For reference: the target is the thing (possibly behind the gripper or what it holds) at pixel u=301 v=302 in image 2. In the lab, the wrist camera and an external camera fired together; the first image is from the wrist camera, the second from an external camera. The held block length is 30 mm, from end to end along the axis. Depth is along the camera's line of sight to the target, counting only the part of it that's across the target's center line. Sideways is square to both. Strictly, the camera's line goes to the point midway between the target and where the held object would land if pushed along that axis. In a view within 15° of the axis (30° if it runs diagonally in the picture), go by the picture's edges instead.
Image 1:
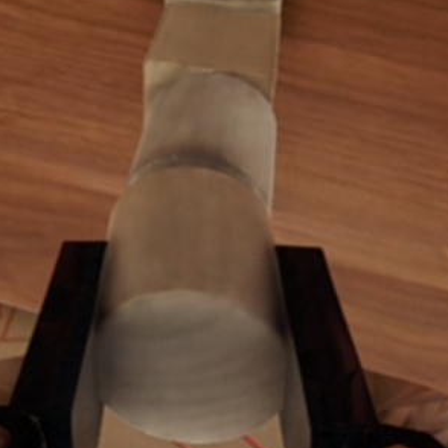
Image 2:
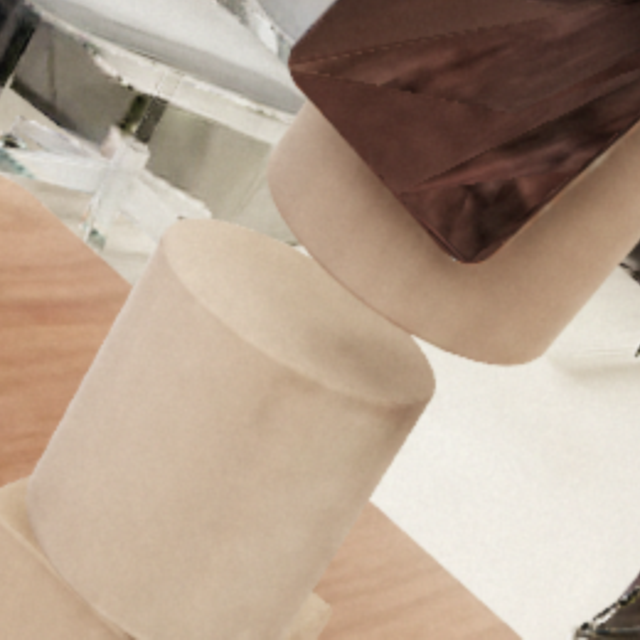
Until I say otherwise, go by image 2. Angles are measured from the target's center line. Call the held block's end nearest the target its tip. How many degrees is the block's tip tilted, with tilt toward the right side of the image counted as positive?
-5°
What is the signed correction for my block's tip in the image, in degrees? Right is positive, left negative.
5°
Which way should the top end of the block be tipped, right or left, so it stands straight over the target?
It should be tipped left.
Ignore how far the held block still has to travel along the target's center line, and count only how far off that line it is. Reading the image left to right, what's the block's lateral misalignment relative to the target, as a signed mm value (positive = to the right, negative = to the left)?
+5.4 mm
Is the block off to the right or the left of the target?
It's off to the right.
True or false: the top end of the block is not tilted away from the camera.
True
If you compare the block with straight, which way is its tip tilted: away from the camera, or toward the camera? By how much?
Away from the camera, 9 degrees
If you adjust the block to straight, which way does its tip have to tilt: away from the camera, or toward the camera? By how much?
Toward the camera, 9 degrees
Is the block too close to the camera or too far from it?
Too close
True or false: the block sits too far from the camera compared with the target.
False
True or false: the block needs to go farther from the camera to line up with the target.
True
